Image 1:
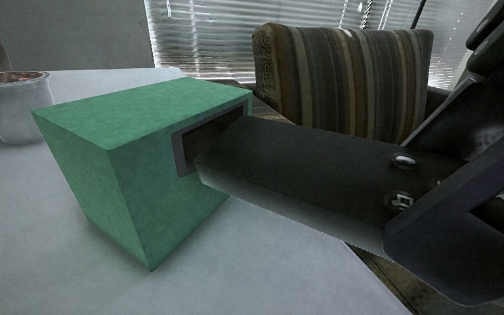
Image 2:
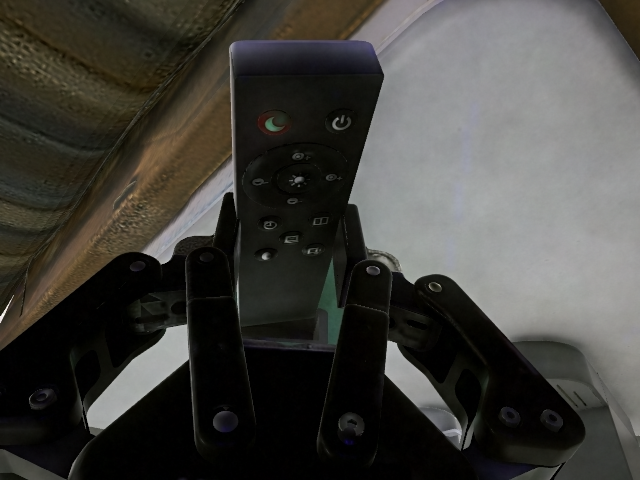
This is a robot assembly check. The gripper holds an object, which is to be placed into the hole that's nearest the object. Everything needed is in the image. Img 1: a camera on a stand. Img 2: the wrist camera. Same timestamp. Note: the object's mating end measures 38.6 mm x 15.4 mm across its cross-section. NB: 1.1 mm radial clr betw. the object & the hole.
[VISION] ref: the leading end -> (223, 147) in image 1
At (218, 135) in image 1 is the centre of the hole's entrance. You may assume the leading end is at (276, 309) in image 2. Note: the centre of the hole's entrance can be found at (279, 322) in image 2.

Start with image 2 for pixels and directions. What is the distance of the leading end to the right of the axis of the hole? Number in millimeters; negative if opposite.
-2.7
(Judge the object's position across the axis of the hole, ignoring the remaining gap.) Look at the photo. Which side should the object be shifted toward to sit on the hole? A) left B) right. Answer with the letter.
B
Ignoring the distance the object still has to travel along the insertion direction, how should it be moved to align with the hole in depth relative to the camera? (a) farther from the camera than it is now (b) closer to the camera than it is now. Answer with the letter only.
b
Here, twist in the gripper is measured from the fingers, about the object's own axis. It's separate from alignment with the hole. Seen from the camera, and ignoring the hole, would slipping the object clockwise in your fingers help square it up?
Yes
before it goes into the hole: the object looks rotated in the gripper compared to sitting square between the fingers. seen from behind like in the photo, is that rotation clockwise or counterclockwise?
counterclockwise
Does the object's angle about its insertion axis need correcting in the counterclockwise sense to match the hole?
No.
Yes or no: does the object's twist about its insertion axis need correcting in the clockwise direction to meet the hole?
Yes
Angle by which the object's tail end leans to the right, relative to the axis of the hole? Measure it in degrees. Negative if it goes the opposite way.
0
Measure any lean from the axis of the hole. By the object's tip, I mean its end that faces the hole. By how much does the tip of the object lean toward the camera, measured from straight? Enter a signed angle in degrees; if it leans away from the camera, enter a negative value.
-3°
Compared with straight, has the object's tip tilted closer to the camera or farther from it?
Farther from the camera.
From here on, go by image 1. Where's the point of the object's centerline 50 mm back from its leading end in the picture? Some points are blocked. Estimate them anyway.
(332, 179)
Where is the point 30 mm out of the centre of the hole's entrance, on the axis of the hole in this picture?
(278, 156)
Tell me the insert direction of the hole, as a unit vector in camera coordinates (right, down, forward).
[-0.86, -0.31, 0.41]
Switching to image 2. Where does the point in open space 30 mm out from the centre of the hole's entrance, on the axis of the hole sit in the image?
(284, 292)
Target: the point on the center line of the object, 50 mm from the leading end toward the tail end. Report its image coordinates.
(282, 259)
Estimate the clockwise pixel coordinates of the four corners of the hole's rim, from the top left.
(240, 304), (319, 309), (319, 340), (237, 335)
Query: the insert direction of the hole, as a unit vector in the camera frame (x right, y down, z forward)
[-0.14, 0.59, 0.80]
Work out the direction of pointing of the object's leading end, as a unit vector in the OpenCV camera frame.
[-0.13, 0.55, 0.83]
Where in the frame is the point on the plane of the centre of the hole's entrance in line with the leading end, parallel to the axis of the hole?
(275, 310)
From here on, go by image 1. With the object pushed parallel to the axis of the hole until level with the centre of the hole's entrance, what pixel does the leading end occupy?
(221, 146)
